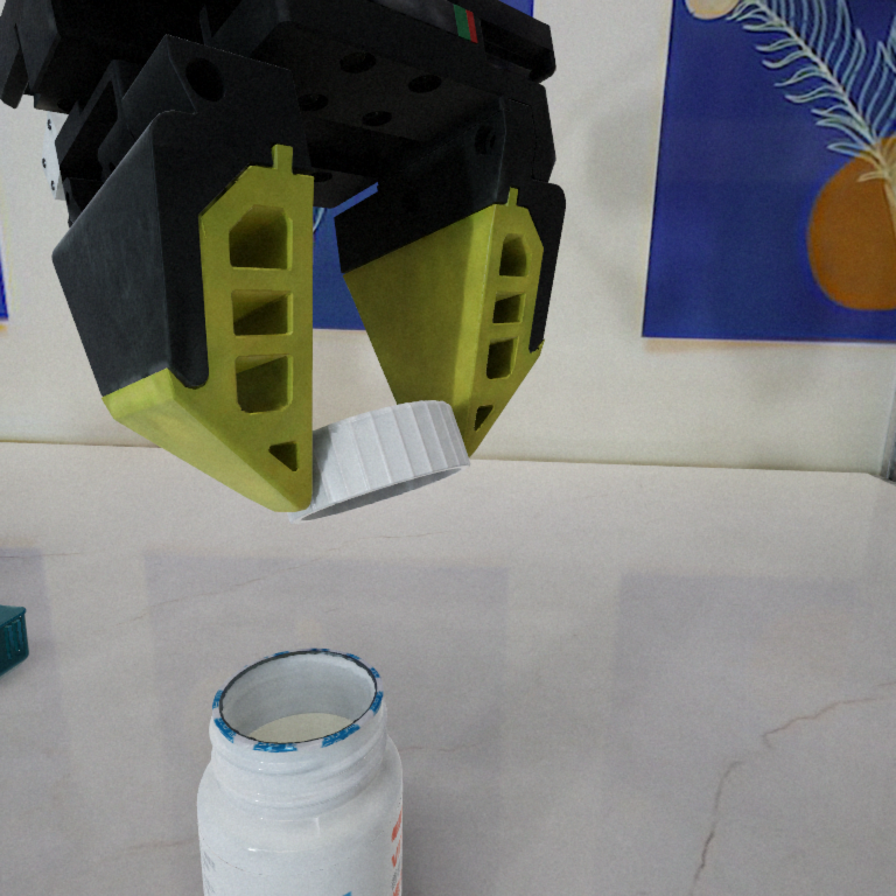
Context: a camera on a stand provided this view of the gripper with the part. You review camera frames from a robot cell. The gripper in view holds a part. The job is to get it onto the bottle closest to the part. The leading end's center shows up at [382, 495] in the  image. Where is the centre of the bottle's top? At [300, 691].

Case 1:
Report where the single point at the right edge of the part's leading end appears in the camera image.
[469, 467]
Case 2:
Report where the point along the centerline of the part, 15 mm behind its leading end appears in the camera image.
[362, 432]
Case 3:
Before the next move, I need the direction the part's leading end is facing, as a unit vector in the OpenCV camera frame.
[0.31, 0.94, -0.11]
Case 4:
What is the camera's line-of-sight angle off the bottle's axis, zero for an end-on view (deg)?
56°
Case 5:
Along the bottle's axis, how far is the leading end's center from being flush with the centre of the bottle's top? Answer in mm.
38.8 mm
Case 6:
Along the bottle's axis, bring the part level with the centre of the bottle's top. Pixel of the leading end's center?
[383, 650]
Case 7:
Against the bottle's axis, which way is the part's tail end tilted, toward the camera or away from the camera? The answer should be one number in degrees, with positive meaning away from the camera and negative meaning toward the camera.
23
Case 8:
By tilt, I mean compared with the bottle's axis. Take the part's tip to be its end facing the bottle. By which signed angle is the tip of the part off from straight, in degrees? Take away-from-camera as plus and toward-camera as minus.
-23°
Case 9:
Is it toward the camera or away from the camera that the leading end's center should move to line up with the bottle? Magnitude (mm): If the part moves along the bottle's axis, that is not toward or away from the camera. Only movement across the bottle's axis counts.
Toward, 13.6 mm
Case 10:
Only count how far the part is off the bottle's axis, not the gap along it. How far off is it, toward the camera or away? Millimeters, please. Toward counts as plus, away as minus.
-13.6 mm
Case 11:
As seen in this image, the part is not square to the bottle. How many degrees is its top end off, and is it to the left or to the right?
16 degrees, to the left
